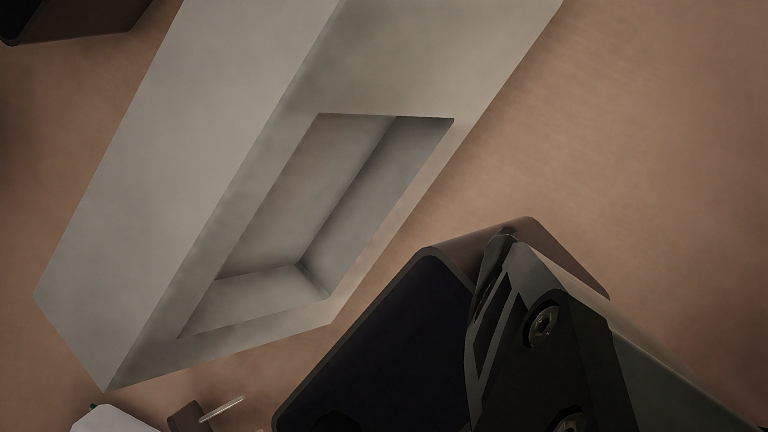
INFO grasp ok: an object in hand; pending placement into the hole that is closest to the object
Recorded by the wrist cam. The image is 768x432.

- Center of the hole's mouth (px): (324, 222)
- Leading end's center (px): (402, 310)
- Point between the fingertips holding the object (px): (432, 360)
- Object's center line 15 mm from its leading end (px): (449, 363)
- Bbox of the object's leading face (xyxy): [265, 210, 524, 421]
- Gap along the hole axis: 27.2 mm
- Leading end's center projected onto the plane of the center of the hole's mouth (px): (320, 225)
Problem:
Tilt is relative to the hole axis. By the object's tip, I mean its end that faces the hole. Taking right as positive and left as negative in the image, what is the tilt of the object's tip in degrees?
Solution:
2°
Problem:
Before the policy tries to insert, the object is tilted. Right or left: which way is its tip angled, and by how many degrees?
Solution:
Right, 2 degrees
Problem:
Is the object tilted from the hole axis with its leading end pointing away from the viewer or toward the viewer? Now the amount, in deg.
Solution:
Toward, 5°
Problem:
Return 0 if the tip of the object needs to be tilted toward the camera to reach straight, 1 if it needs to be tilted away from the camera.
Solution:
1
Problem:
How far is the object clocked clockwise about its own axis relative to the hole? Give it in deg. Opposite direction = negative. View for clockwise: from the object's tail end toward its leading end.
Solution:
+1
